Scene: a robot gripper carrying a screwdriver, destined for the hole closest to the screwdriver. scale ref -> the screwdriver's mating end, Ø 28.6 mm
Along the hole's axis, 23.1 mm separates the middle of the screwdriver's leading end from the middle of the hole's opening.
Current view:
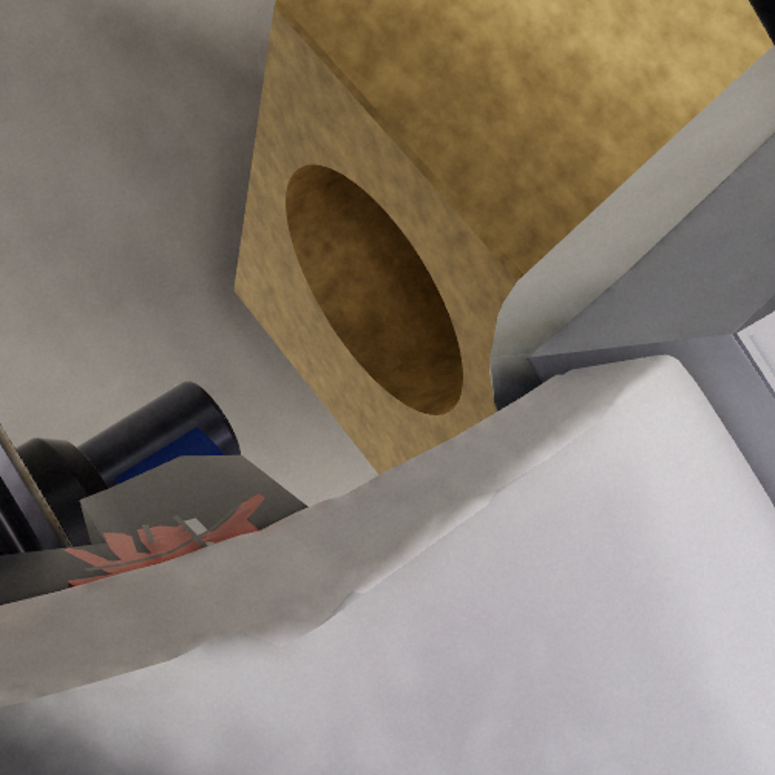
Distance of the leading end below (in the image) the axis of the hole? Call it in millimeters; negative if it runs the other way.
+3.2

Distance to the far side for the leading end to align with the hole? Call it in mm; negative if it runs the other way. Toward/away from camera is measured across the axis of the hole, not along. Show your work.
Leading end at [212, 421], hole at [370, 291]
Gap along the axis ≈ 23.1 mm
Pushed straight in, it lands at [391, 313]
Its miss has a component of 5.8 px to the near side
Scale that way ≈ 3.7 px/mm
Offset = 5.8 / 3.7 = 1.6 mm
=> +1.6

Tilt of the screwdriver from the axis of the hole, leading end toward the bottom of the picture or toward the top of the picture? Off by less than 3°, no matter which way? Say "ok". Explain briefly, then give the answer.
Leading end at [212, 421]
10 mm back along its center line: [132, 472]
If it were straight, that would be at [131, 471]
The difference has a component of 1.2 px toward the bottom of the picture
At about 9.98 px/mm, that's 1.2 / 9.98 = 0.1 mm
Its tail end leans asin(0.1 / 10) = 1° that way, so its leading end points toward the top of the picture
=> ok

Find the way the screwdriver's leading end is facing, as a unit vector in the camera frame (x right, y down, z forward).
[0.84, -0.48, 0.27]

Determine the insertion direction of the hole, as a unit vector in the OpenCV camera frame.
[0.84, -0.47, 0.26]
